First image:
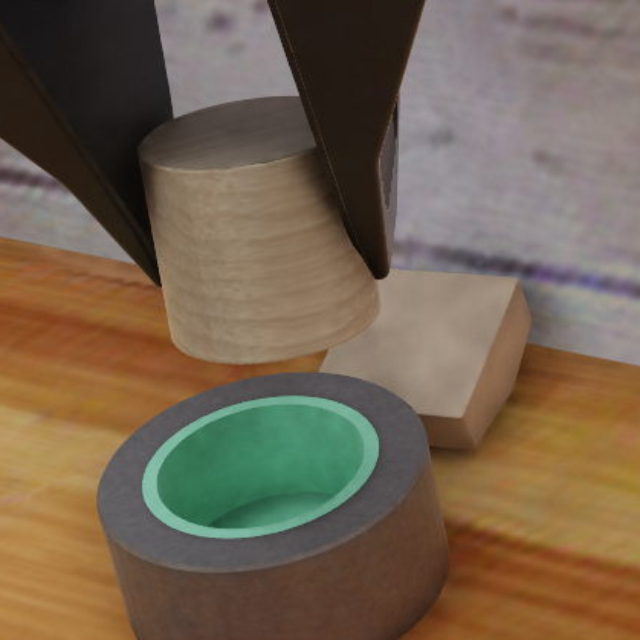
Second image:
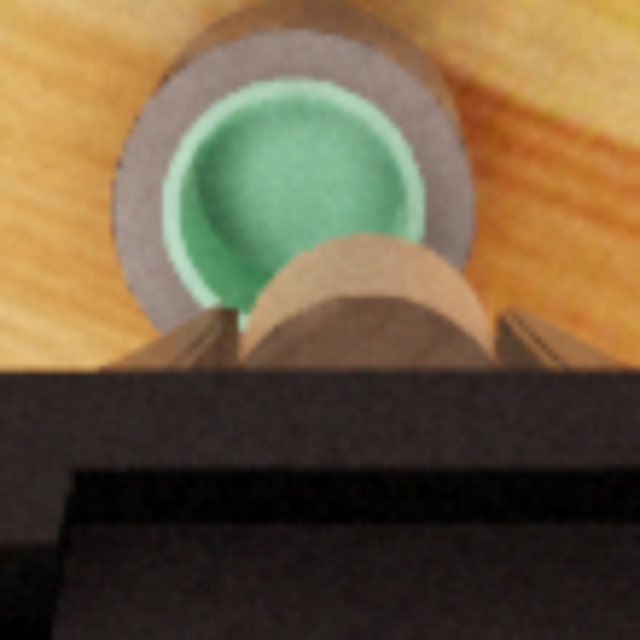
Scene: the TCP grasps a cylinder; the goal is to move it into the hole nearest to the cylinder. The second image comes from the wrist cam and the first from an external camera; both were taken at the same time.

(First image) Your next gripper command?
Tilt the cylinder's rear end 3° left and 8° to the near side, pivoting on its leading end. Move the cylinder 7 mm left and 11 mm to the far side. Then push it straight in.

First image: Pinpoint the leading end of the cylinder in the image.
[276, 320]

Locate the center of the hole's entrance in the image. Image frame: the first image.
[260, 464]

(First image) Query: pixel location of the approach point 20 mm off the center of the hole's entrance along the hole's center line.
[233, 356]

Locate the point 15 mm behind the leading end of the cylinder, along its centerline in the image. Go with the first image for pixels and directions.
[260, 224]

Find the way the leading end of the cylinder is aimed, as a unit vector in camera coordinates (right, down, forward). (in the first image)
[0.15, 0.91, 0.38]

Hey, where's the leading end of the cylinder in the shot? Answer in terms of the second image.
[367, 367]

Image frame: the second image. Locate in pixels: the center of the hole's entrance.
[293, 210]

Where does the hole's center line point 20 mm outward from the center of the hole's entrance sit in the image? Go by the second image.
[283, 265]

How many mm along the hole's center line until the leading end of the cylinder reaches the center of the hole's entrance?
31 mm

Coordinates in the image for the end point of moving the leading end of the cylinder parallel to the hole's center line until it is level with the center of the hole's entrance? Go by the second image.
[368, 265]

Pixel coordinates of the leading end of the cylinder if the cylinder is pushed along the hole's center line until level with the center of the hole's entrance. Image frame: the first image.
[316, 493]

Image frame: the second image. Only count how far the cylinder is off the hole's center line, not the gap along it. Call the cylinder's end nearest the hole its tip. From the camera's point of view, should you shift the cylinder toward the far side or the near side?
The near side

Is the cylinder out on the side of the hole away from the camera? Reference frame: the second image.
Yes

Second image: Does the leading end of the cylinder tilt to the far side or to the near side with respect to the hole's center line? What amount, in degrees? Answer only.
9° to the far side

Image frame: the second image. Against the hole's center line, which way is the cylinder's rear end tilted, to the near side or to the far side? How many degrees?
9° to the near side
